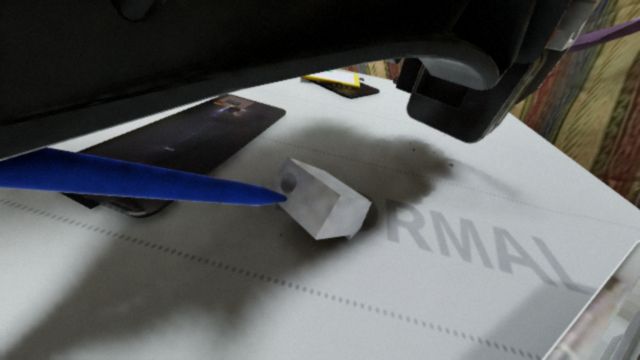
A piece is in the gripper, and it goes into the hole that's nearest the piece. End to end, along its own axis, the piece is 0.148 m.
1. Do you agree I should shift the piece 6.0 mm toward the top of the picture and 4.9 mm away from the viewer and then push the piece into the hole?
Yes. It's already straight, so go ahead.

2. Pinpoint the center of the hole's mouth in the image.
[288, 182]

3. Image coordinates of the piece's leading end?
[286, 199]

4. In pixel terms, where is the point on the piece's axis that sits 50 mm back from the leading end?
[78, 172]

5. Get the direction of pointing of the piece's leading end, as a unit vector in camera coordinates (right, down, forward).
[0.53, 0.16, 0.84]

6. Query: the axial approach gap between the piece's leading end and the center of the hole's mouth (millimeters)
5.1 mm

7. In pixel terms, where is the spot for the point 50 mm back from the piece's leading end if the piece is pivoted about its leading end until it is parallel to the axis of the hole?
[77, 173]

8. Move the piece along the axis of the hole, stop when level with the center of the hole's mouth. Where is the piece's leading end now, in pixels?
[295, 200]
